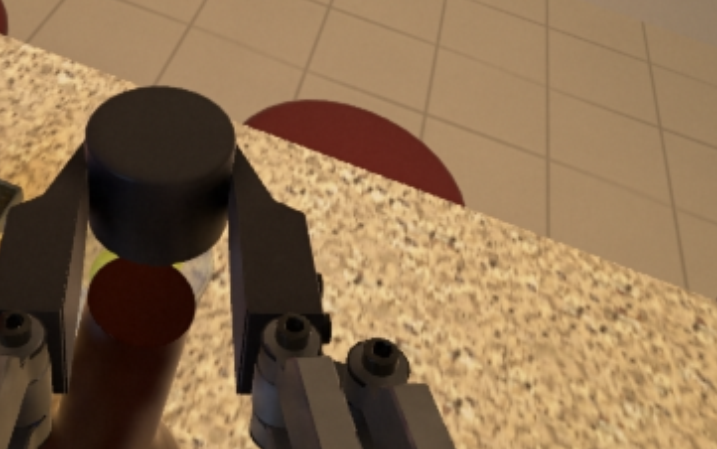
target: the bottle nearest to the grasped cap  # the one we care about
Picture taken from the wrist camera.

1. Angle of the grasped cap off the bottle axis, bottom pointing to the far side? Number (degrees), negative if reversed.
-2

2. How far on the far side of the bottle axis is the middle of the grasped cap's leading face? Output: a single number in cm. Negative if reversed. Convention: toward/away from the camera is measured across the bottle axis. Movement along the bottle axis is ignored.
-0.43

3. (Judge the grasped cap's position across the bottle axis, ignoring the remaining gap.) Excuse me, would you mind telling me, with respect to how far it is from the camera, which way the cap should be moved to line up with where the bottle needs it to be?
Farther from the camera

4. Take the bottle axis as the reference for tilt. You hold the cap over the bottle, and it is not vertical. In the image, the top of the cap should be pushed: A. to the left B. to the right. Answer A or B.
B

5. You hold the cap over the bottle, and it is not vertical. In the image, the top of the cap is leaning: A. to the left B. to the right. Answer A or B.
A

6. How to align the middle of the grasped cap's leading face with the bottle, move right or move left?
Right
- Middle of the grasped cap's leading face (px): (158, 211)
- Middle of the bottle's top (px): (142, 297)
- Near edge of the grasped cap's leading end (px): (142, 264)
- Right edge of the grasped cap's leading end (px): (227, 222)
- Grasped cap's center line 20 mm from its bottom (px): (160, 143)
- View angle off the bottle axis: 36°
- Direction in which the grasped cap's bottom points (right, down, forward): [-0.06, 0.78, 0.62]
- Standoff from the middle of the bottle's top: 3.73 cm
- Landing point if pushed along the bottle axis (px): (131, 308)
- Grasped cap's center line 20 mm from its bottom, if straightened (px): (175, 148)
